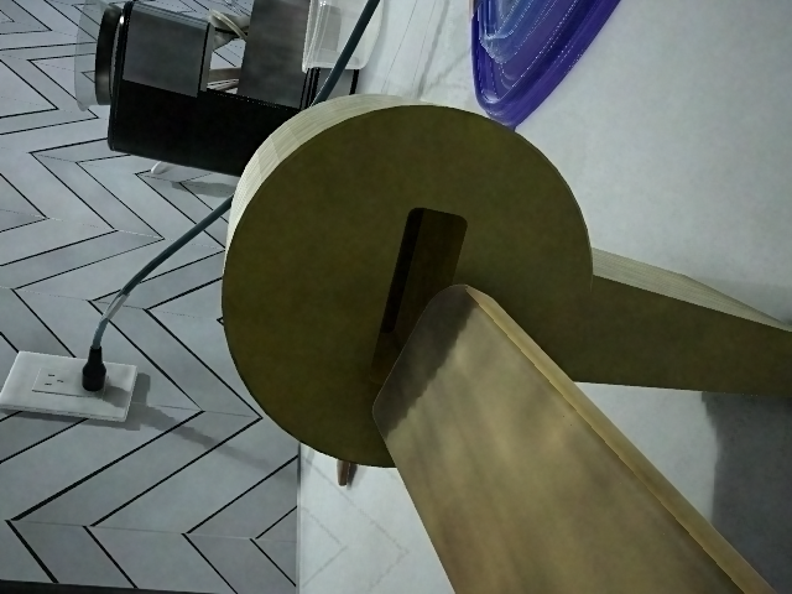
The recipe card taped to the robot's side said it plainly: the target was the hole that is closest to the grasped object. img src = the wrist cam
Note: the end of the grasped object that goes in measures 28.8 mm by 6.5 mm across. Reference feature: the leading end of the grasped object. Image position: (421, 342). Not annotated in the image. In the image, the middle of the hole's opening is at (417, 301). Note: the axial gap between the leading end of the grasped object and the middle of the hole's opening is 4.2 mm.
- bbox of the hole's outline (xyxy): [367, 205, 469, 390]
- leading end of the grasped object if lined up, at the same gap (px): (422, 309)
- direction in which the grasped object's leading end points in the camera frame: [-0.22, -0.35, 0.91]
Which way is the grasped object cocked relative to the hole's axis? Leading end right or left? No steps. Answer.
left
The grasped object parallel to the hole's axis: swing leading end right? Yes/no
yes
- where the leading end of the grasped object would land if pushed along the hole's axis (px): (416, 333)
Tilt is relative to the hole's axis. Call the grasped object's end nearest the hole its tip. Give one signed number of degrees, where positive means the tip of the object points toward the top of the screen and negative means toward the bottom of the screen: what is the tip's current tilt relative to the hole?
2.7
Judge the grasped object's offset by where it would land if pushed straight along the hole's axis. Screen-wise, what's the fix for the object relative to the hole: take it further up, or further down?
Take it further up on the screen.
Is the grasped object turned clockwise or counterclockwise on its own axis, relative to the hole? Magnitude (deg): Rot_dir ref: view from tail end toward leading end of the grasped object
16.1° clockwise
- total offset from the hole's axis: 6.1 mm
